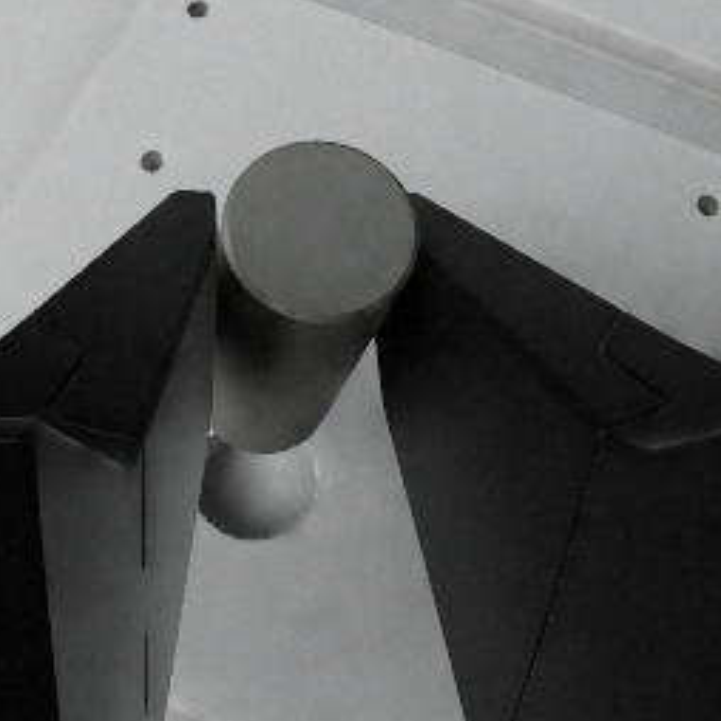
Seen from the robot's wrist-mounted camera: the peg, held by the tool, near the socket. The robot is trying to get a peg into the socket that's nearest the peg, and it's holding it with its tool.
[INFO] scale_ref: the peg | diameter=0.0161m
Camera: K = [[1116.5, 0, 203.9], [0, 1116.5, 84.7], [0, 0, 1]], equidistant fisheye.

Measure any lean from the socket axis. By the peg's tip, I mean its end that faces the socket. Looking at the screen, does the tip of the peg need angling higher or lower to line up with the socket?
Lower

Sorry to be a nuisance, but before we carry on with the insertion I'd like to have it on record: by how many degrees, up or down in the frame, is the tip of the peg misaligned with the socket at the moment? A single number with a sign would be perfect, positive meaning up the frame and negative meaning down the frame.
+3°

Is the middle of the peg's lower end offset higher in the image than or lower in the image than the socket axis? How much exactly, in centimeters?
higher, 0.60 cm

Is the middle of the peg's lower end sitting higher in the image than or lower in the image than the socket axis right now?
higher

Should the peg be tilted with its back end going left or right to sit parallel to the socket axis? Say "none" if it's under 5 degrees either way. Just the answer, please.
left
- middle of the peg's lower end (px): [263, 390]
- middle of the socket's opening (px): [255, 478]
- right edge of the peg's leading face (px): [329, 390]
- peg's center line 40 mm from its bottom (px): [306, 269]
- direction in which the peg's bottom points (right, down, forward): [-0.05, 0.51, 0.86]

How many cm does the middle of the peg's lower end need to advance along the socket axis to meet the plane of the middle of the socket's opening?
Can't tell exactly when looking along the axis: probably 1.70 to 3.40 cm. A look from the side would settle it.
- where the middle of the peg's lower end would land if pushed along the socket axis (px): [269, 436]
